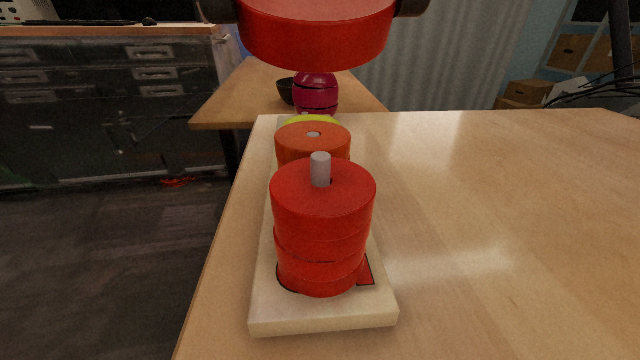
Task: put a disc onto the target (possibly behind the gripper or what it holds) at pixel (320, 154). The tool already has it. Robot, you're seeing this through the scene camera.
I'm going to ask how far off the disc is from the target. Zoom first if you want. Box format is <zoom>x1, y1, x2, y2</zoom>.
<zoom>150, 0, 410, 260</zoom>
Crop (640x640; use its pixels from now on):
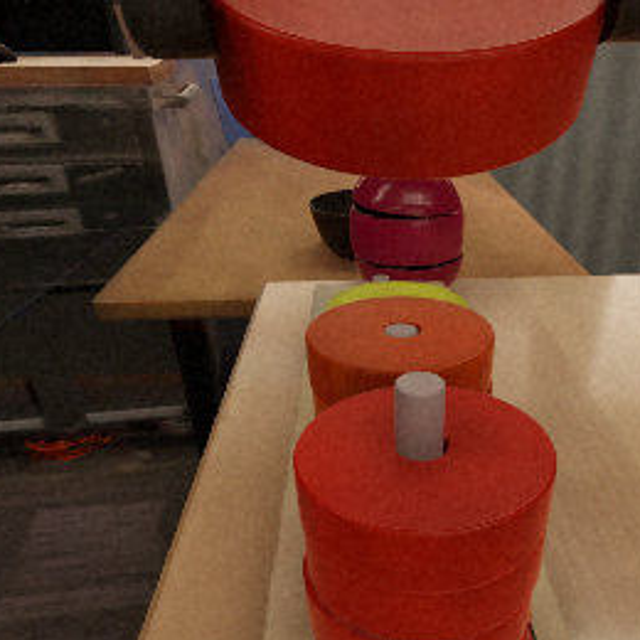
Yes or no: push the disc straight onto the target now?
No. Tilt the disc's back end 22° farther from the camera, pivoting on its leading end. Shift the disc 2.0 mm right and 1.8 mm closer to the camera. Then guide it straight on.
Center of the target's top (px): (419, 381)
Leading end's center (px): (403, 78)
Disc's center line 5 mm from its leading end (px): (404, 24)
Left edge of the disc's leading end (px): (223, 71)
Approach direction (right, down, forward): [-0.01, 0.83, 0.55]
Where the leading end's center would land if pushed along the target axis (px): (404, 375)
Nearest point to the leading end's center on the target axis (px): (423, 80)
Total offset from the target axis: 2.7 mm
